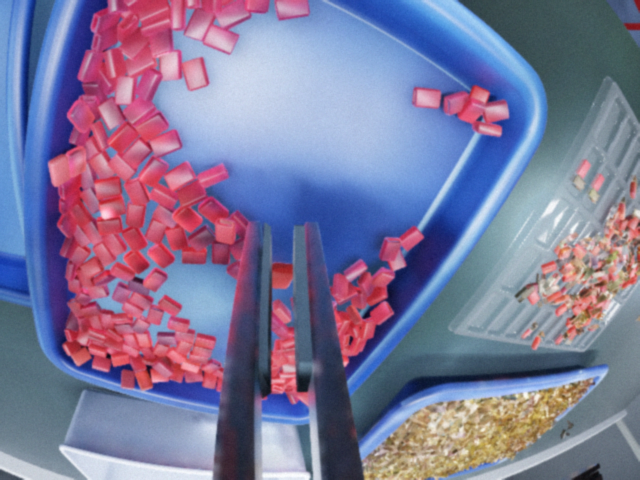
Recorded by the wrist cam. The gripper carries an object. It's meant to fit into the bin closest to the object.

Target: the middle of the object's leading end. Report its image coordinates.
x=280, y=269
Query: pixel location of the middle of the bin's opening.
x=238, y=265
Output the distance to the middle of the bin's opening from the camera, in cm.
12.9 cm
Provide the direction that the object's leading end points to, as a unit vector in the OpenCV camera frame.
[-0.05, -0.83, 0.55]
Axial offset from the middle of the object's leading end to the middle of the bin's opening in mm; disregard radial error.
14.2 mm
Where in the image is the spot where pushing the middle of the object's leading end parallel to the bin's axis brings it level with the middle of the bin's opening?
x=278, y=246
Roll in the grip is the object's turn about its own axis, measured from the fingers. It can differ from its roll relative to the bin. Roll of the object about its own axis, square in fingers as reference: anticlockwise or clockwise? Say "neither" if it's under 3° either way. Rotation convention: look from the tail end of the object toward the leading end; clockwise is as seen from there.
Clockwise
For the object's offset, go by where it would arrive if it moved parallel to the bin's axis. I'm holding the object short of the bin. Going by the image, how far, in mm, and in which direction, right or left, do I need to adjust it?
15.4 mm, left
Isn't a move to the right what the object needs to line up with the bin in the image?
No
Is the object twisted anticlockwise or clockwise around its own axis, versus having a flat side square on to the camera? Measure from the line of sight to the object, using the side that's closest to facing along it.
Clockwise
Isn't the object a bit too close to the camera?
Yes
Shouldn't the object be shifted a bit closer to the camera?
No
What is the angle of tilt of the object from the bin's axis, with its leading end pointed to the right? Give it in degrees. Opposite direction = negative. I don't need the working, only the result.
3
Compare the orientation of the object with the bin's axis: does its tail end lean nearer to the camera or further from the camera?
Further
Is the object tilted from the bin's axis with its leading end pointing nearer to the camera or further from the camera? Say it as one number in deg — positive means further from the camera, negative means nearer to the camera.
-25
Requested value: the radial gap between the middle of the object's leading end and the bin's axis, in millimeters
17.6 mm
